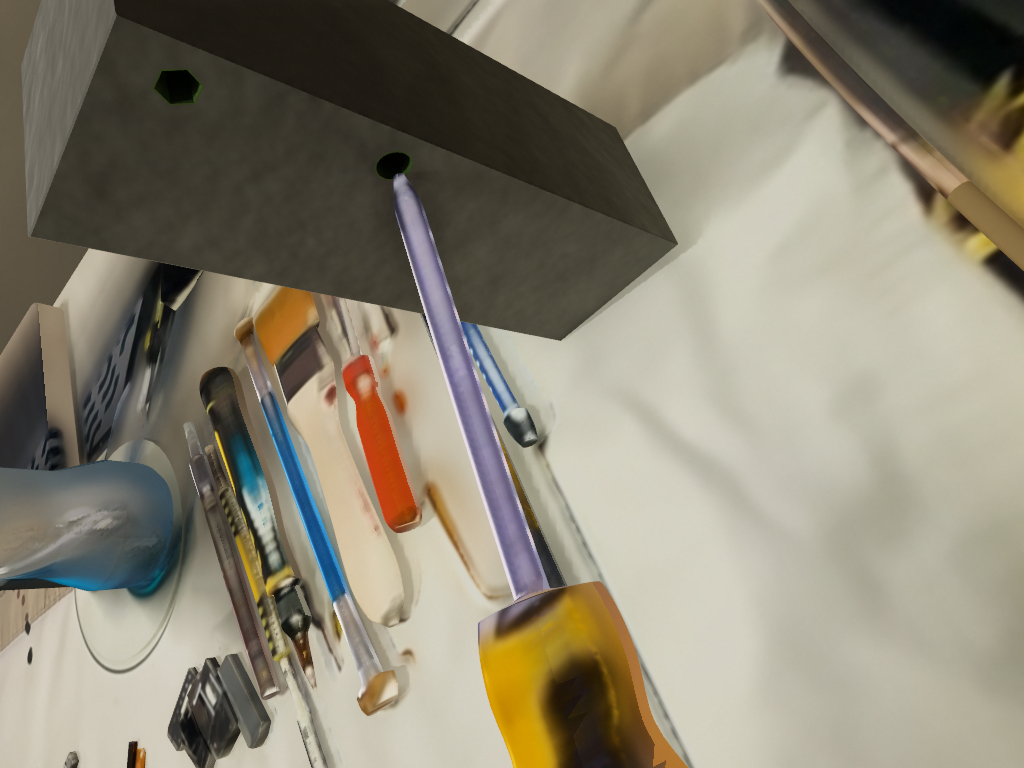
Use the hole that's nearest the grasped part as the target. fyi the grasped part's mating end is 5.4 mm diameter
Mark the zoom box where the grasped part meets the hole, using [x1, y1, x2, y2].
[300, 130, 480, 310]
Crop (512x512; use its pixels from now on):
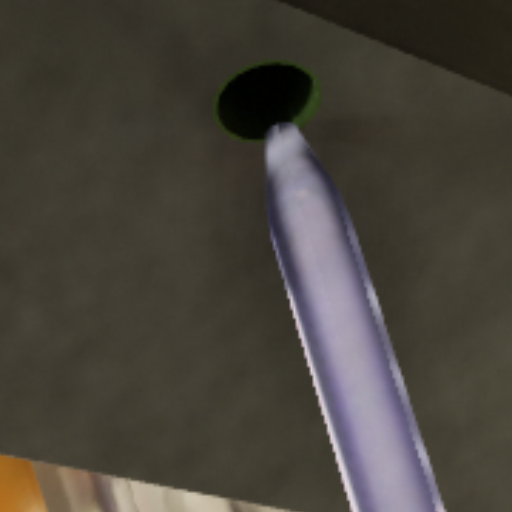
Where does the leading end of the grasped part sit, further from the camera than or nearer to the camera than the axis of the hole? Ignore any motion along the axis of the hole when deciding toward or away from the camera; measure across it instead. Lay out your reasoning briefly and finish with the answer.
Leading end at [282, 134], hole at [267, 102]
Gap along the axis ≈ 1.0 mm
Pushed straight in, it lands at [278, 122]
Its miss has a component of 22.6 px further from the camera
Scale that way ≈ 11.02 px/mm
Offset = 22.6 / 11.02 = 2.1 mm
Final answer: further
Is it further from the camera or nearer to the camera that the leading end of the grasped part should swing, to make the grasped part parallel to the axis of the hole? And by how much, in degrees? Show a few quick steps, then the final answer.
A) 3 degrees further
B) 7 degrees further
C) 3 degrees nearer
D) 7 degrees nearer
Leading end at [282, 134]
20 mm back along its center line: [358, 378]
If it were straight, that would be at [362, 368]
The difference has a component of 8.4 px further from the camera
At about 9.72 px/mm, that's 8.4 / 9.72 = 0.9 mm
Its tail end leans asin(0.9 / 20) = 3° that way, so its leading end points nearer to the camera
Final answer: A
